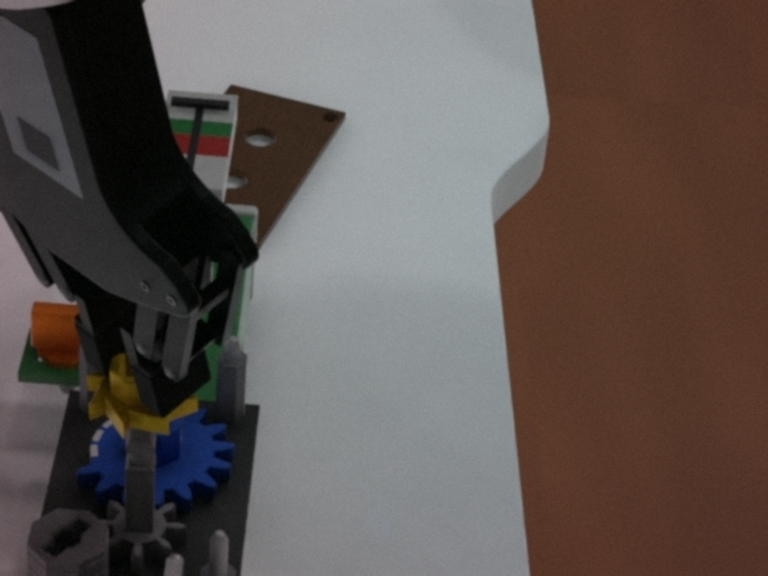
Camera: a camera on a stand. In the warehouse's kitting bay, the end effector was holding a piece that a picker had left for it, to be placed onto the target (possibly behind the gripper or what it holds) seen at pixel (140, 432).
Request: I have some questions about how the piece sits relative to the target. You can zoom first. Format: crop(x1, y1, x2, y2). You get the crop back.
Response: crop(30, 300, 210, 480)
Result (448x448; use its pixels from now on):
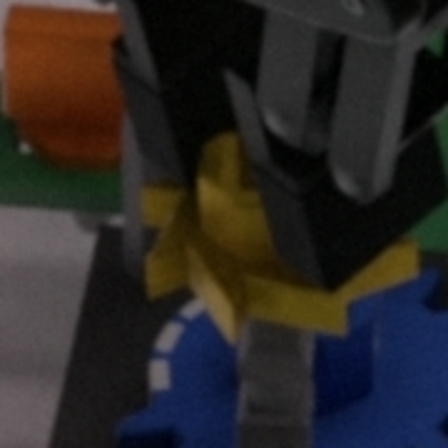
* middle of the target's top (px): (275, 329)
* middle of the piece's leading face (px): (279, 251)
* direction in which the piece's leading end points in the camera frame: [-0.03, 0.77, 0.64]
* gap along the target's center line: 11.4 mm
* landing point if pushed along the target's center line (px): (279, 329)
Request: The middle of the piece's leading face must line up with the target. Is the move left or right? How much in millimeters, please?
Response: 0.4 mm left
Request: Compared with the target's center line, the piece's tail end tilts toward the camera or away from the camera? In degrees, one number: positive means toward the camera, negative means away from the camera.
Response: +2.1
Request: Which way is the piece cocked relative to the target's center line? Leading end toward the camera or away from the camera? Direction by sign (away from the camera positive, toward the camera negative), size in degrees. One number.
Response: +2.1
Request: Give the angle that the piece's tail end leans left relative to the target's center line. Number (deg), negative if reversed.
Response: +2.7
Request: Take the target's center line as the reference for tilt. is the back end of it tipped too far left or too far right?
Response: left
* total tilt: 3.5 degrees
